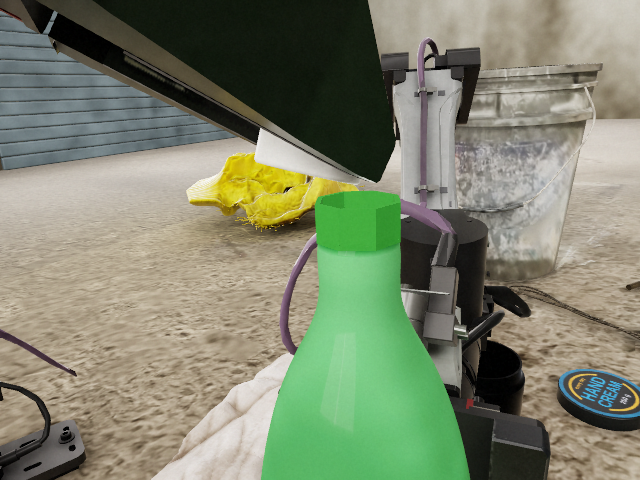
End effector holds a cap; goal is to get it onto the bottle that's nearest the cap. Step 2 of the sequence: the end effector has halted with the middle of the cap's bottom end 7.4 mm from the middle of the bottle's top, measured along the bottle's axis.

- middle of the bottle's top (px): [357, 199]
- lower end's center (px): [306, 173]
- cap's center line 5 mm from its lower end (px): [310, 155]
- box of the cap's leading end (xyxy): [253, 161, 358, 185]
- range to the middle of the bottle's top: 12.7 cm
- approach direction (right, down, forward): [0.05, 0.95, 0.30]
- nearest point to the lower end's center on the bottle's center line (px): [357, 172]
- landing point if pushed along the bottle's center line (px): [308, 199]

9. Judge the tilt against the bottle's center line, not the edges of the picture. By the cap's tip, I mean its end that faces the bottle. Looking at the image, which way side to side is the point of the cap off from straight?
Left

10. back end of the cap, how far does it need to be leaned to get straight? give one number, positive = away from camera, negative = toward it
-8°

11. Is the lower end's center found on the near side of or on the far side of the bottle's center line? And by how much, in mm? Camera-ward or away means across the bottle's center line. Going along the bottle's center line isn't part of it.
far side, 3 mm
